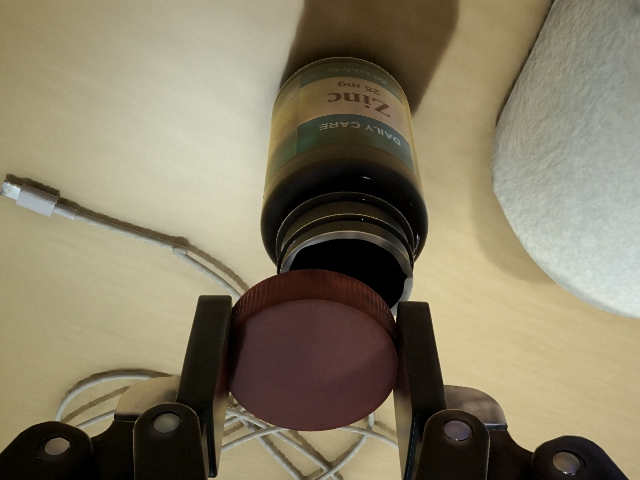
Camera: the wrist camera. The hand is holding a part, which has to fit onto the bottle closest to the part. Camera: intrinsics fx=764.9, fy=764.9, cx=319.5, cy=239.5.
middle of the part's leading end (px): [311, 338]
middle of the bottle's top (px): [345, 285]
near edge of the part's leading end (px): [309, 268]
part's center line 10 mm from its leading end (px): [310, 367]
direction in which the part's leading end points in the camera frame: [0.00, -0.54, 0.84]
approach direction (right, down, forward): [0.01, -0.63, 0.78]
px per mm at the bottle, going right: 3.9
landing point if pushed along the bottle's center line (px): [312, 284]

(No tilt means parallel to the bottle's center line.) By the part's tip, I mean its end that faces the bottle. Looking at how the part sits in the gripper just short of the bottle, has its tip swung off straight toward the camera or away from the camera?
Its tip has swung 6° away from the camera.

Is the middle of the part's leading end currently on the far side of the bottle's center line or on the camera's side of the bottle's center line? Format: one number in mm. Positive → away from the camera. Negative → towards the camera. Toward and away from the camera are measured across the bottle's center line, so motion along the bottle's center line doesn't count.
-0.3
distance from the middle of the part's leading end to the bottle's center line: 8.7 mm
